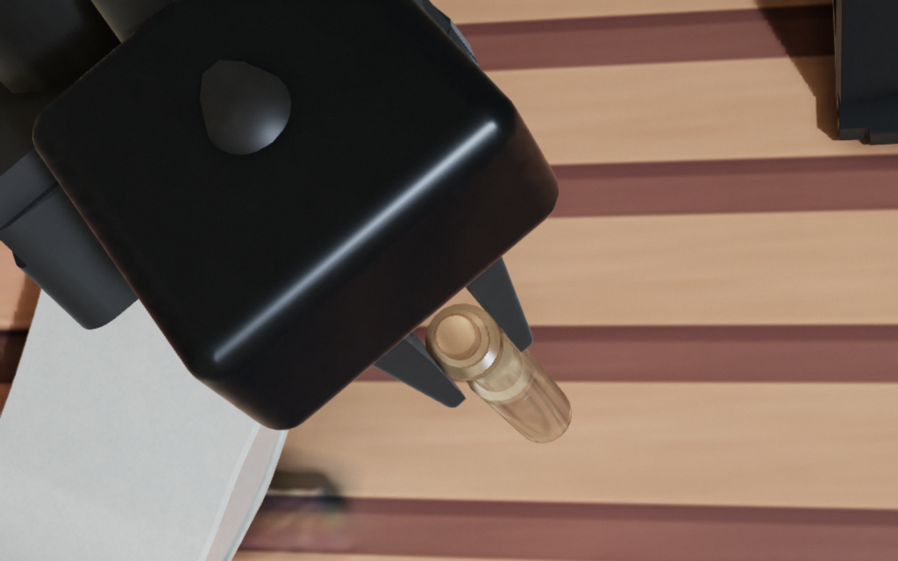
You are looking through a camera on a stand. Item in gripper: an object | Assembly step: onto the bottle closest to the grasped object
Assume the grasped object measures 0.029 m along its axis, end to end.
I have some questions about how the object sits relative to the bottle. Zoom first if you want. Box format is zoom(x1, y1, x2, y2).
zoom(370, 260, 540, 430)
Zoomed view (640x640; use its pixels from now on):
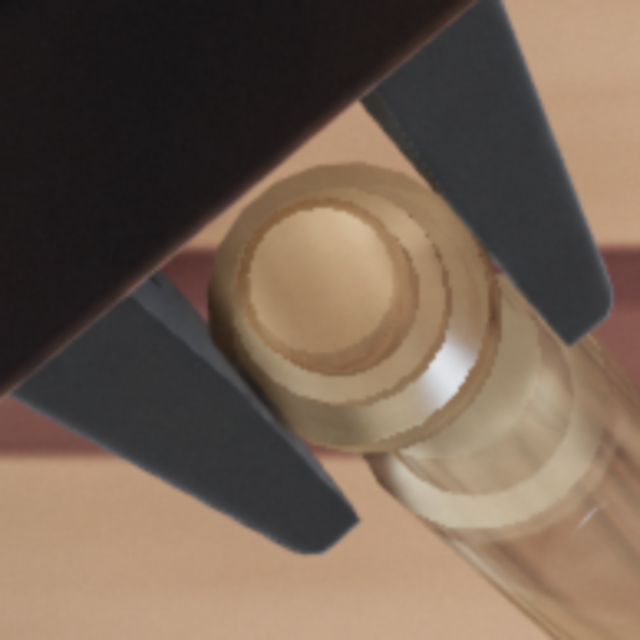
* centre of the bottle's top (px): [440, 359]
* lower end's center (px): [367, 318]
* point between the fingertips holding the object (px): [424, 383]
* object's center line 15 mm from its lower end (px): [344, 299]
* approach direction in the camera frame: [0.21, 0.25, 0.95]
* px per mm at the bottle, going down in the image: 18.9
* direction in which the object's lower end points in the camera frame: [0.08, 0.10, 0.99]
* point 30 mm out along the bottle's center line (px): [321, 228]
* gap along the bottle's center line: 2 mm
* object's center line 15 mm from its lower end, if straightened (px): [306, 254]
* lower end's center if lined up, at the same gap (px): [433, 351]
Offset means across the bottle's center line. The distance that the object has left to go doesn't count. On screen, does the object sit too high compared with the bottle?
Yes
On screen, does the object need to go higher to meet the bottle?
No
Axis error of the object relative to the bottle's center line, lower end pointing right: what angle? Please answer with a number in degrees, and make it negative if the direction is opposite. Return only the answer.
-7
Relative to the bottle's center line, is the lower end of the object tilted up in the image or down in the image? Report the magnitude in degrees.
9° up
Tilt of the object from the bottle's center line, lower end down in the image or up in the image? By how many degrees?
9° up
